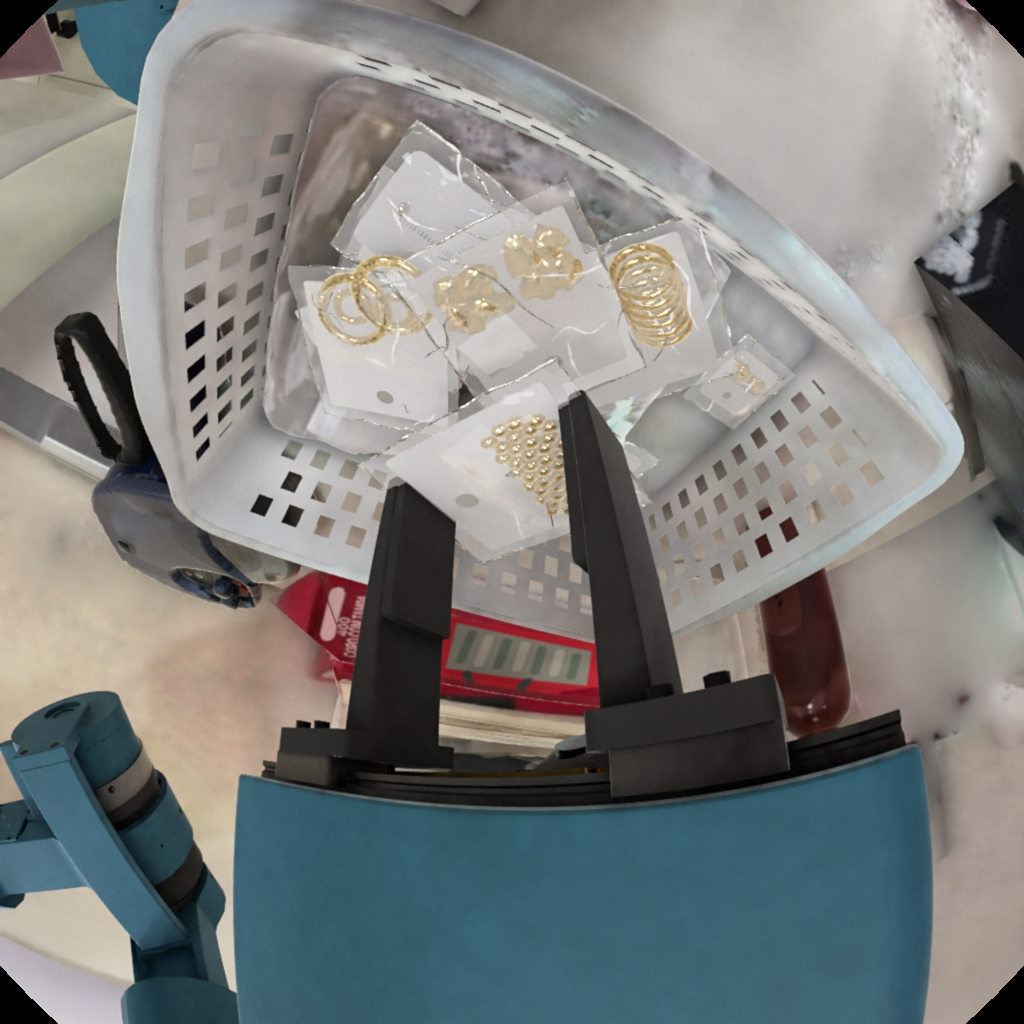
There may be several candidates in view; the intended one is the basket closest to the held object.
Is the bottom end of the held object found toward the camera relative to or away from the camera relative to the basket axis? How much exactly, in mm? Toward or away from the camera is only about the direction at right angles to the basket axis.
toward, 8.2 mm
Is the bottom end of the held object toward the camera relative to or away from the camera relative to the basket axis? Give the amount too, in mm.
toward, 8.2 mm
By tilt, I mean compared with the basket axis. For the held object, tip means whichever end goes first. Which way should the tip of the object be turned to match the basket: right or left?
Right
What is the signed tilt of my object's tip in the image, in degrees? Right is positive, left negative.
-4°
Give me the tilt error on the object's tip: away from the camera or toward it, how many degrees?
Away from the camera, 2°
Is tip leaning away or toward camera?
away
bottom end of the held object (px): [499, 482]
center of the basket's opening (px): [526, 488]
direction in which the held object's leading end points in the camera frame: [0.00, -0.79, 0.61]
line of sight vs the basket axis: 51 deg
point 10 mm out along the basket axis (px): [524, 516]
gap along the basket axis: 5.3 mm
